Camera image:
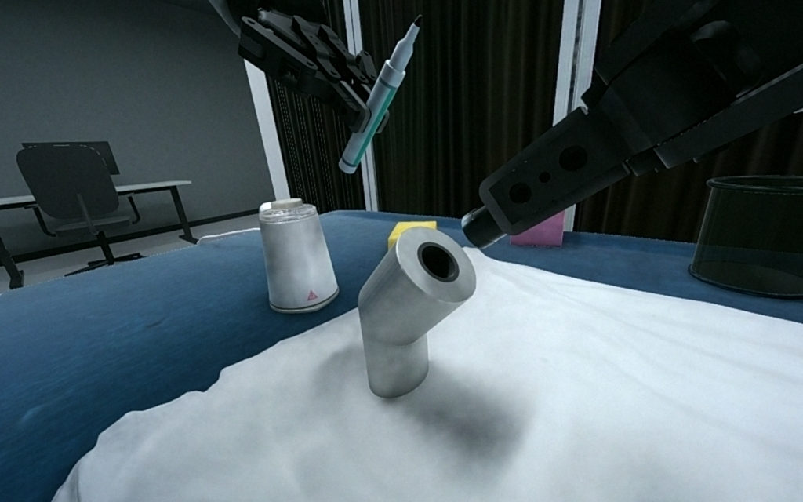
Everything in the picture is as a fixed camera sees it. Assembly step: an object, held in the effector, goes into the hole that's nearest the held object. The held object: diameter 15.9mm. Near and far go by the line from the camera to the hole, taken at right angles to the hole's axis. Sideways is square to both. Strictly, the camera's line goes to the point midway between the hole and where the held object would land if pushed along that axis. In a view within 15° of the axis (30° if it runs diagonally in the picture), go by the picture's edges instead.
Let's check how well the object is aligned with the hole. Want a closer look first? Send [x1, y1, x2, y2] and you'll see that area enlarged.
[380, 190, 510, 320]
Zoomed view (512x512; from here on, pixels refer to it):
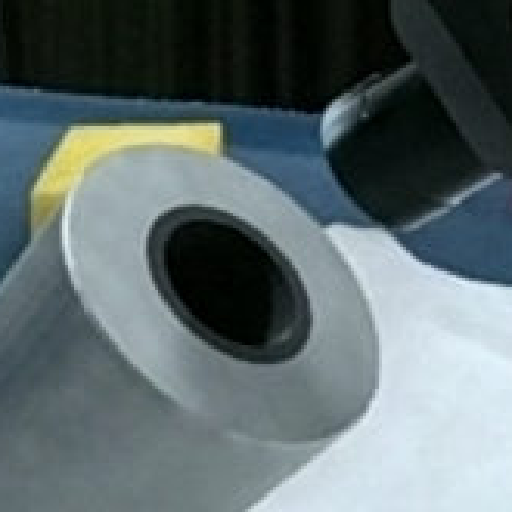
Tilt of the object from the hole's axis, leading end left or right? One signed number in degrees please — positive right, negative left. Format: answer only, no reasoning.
-12
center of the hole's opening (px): (231, 281)
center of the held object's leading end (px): (372, 165)
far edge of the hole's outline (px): (263, 248)
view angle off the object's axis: 59°
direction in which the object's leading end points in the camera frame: [-0.58, 0.42, 0.70]
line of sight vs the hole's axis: 51°
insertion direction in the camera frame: [-0.45, 0.59, 0.67]
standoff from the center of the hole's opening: 25.5 mm
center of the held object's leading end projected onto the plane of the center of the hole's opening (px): (243, 296)
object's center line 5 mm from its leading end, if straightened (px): (402, 135)
